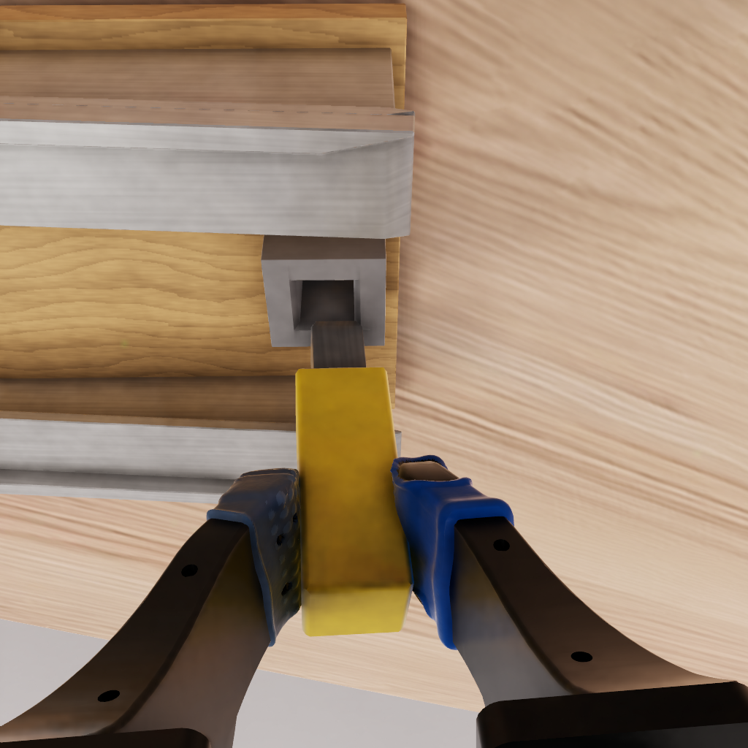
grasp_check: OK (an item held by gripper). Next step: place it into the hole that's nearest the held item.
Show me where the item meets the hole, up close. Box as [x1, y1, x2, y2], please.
[200, 270, 470, 540]
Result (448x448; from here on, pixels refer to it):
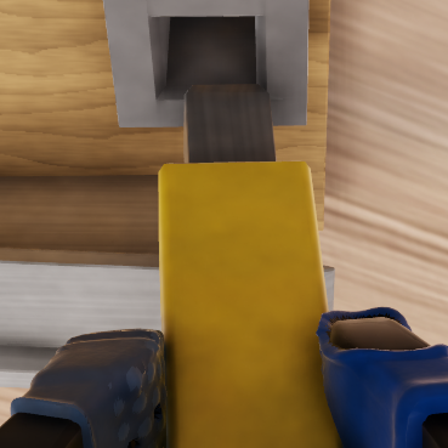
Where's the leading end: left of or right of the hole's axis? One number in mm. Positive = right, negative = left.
2.4
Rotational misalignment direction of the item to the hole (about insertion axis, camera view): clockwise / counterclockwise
clockwise
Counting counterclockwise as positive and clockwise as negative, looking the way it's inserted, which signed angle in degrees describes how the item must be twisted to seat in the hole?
4°
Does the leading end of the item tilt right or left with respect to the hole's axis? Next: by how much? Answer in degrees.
Left, 4 deg
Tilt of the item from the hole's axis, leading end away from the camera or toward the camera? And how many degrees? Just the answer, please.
Toward, 1 deg
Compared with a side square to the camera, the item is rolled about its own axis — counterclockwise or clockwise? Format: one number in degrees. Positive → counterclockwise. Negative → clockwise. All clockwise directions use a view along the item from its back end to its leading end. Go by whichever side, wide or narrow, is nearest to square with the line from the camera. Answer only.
-5
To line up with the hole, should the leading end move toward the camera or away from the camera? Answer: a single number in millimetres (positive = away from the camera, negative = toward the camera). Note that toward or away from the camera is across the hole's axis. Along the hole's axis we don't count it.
-8.2
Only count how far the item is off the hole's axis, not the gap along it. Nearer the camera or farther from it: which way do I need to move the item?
Nearer the camera.
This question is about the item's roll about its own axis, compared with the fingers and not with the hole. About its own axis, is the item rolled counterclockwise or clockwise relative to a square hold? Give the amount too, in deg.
Clockwise, 6 deg
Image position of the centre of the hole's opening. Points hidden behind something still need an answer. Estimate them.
[209, 58]
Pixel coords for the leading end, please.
[224, 106]
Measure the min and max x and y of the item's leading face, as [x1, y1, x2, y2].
[186, 80, 263, 133]
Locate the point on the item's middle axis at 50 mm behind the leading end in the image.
[247, 402]
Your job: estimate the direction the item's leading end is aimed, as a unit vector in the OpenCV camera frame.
[-0.09, -0.75, 0.66]
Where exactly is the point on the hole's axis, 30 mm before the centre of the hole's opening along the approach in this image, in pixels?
[203, 220]
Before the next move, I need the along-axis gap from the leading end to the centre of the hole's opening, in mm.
1.4 mm
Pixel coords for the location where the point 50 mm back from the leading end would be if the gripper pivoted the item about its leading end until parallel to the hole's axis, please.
[218, 399]
